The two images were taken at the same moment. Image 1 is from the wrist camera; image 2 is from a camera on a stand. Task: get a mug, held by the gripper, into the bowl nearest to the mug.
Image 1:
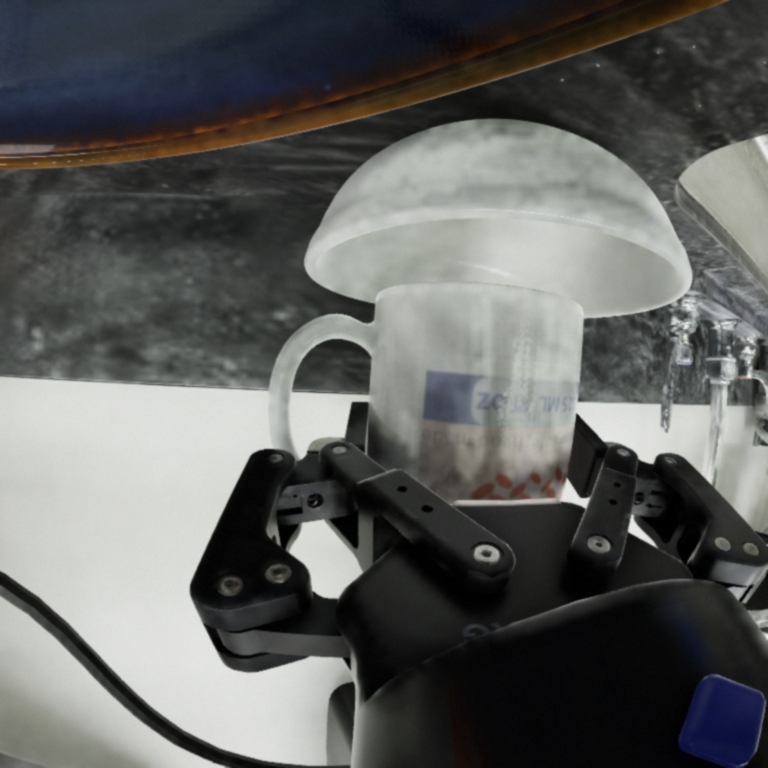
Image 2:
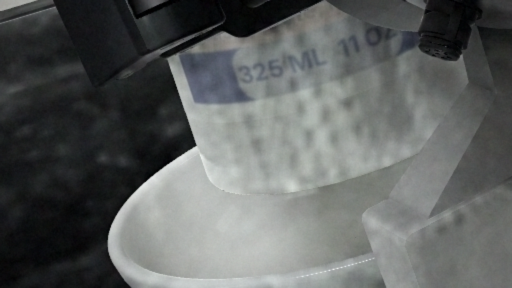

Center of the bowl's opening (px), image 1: (498, 289)
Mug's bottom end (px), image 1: (479, 302)
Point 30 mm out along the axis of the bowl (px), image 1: (495, 369)
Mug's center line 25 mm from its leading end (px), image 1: (475, 365)
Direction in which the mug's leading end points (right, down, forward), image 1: [0.07, -1.00, -0.07]
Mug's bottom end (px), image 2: (347, 135)
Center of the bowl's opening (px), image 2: (349, 161)
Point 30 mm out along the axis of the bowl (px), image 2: (317, 62)
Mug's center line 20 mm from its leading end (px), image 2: (326, 69)
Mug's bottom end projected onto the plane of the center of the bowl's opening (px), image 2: (351, 148)
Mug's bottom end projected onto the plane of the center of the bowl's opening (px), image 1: (480, 292)
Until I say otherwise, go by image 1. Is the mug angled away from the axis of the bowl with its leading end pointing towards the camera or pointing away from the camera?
Towards
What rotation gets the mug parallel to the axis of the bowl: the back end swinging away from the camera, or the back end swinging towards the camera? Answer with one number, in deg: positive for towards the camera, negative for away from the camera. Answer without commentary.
2.1
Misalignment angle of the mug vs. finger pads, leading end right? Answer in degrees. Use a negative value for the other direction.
1.8
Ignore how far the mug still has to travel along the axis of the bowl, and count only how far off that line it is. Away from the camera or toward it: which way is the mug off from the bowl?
away
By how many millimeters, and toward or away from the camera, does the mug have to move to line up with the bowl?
7.7 mm toward the camera.
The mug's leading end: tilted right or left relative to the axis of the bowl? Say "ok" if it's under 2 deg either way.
ok
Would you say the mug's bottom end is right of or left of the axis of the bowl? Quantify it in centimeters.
0.70 cm left
